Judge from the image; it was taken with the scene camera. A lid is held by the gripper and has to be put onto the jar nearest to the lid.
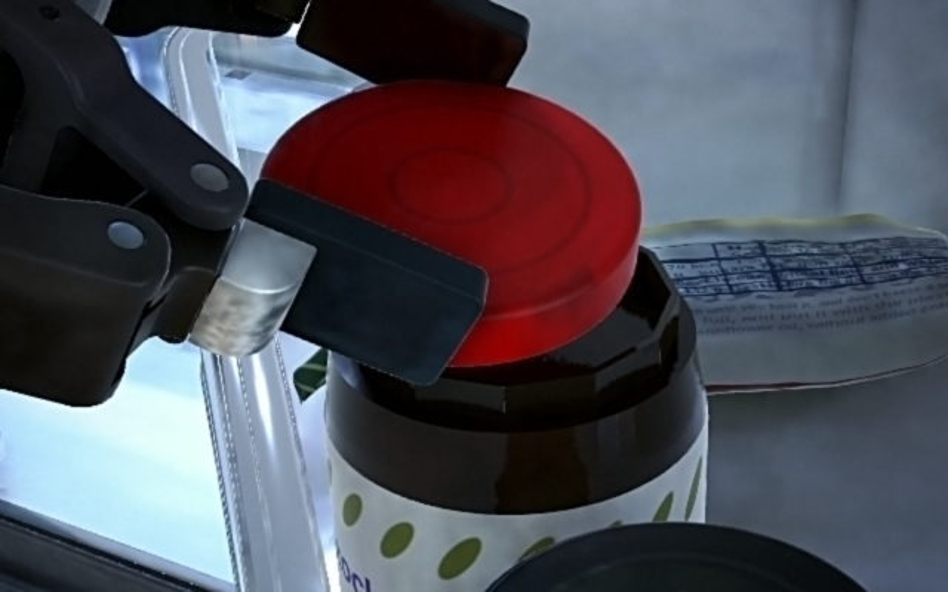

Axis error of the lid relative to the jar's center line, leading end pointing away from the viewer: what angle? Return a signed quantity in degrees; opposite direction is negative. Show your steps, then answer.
Leading end at (447, 236)
10 mm back along its center line: (450, 189)
If it were straight, that would be at (444, 183)
The difference has a component of 5.2 px toward the viewer
At about 2.8 px/mm, that's 5.2 / 2.8 = 1.9 mm
Its tail end leans asin(1.9 / 10) = 11° that way, so its leading end points away from the viewer
=> 11

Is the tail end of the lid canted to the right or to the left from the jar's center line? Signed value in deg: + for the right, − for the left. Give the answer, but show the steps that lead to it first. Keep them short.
Leading end at (447, 236)
10 mm back along its center line: (450, 189)
If it were straight, that would be at (444, 183)
The difference has a component of 5.4 px to the right
At about 6.05 px/mm, that's 5.4 / 6.05 = 0.9 mm
Its tail end leans asin(0.9 / 10) = 5° that way, so its leading end points to the left
=> 5

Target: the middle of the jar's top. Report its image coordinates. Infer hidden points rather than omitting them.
(511, 292)

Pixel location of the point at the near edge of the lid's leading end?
(446, 369)

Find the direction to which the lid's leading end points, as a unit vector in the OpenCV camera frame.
[-0.06, 0.74, 0.67]

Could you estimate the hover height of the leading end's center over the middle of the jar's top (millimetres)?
11.7

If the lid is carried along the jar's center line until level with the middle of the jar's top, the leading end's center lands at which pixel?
(450, 295)

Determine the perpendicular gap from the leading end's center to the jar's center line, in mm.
10.5
